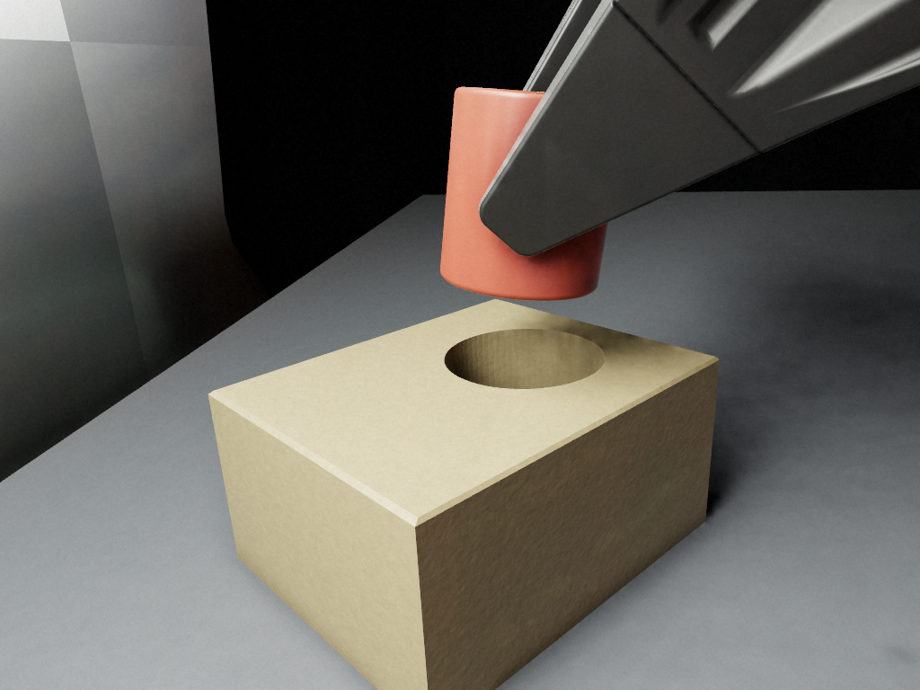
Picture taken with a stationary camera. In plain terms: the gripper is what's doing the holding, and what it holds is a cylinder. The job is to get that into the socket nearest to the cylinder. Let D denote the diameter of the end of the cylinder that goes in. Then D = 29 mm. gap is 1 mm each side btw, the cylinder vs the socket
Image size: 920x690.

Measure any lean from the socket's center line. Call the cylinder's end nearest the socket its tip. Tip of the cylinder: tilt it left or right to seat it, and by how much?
Right by 7°

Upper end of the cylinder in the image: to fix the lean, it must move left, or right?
left

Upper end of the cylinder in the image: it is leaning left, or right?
right

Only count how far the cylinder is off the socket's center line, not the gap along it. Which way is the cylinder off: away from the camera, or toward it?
toward

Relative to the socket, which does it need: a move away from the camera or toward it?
away

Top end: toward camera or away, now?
away

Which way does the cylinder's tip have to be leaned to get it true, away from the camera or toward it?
Away

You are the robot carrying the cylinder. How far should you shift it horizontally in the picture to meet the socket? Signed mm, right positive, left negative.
+1 mm
